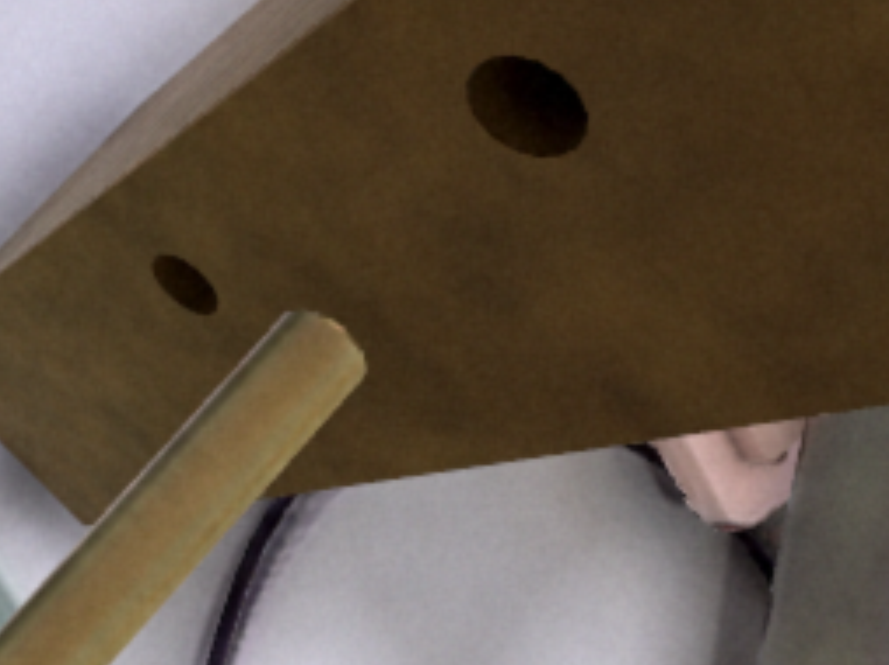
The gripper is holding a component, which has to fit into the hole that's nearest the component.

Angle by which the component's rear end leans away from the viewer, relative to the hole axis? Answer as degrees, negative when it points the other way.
4
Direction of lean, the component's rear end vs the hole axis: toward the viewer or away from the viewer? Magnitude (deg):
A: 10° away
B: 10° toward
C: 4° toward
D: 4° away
D
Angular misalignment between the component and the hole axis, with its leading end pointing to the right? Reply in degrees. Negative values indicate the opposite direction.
1
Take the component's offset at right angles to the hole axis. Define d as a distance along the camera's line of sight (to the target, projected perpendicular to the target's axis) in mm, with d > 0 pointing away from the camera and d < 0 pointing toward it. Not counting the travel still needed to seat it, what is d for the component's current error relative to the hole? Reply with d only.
3.7
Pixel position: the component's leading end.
[329, 339]
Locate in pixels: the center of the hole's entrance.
[525, 107]
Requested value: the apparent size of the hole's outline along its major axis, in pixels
131 px
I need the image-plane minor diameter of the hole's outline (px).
89 px
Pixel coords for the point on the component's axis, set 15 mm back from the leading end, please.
[151, 538]
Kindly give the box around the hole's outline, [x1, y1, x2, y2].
[466, 55, 587, 157]
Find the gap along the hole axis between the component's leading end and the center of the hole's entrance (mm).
16.3 mm
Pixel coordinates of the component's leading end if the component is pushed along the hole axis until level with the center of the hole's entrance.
[498, 145]
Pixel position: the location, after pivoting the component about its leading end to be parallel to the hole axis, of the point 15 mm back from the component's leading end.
[157, 536]
